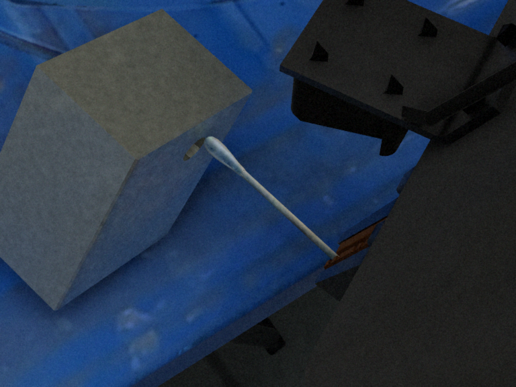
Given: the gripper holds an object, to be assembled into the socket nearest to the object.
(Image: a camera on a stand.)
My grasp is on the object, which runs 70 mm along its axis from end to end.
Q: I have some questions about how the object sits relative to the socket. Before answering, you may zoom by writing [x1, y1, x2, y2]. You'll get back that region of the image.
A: [140, 90, 270, 220]
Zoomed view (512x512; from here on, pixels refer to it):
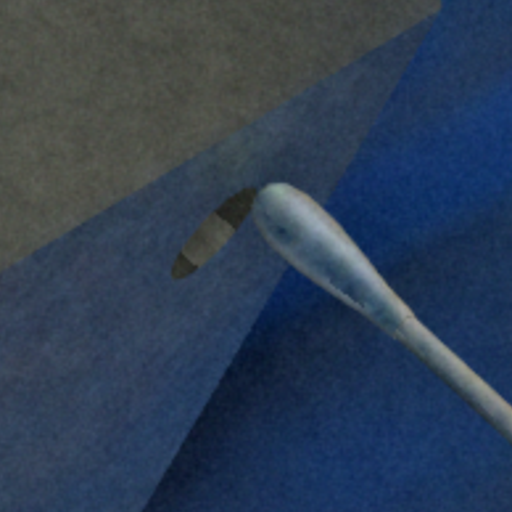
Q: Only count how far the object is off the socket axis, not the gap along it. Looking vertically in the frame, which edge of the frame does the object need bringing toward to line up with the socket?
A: The bottom edge
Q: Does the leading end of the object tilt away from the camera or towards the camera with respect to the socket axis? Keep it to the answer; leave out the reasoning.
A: away
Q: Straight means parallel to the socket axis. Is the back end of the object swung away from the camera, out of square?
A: No
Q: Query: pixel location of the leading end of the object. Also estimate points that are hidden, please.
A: [260, 194]
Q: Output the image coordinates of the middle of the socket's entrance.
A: [213, 233]
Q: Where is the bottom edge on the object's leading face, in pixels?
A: [242, 214]
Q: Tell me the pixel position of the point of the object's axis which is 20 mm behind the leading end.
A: [454, 371]
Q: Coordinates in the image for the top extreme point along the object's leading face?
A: [279, 174]
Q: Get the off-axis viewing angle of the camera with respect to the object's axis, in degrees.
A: 68 degrees
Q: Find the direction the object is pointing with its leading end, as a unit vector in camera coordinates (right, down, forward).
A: [-0.70, -0.64, 0.31]
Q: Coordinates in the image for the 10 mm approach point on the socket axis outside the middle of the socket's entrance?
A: [311, 324]
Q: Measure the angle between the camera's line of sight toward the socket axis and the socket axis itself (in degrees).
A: 76 degrees
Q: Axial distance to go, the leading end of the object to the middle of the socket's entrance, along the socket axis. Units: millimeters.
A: 1.3 mm
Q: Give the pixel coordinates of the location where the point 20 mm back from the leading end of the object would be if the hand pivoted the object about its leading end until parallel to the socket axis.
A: [460, 379]
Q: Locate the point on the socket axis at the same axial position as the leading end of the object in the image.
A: [226, 245]
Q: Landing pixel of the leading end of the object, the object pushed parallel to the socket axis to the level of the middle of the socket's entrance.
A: [248, 182]
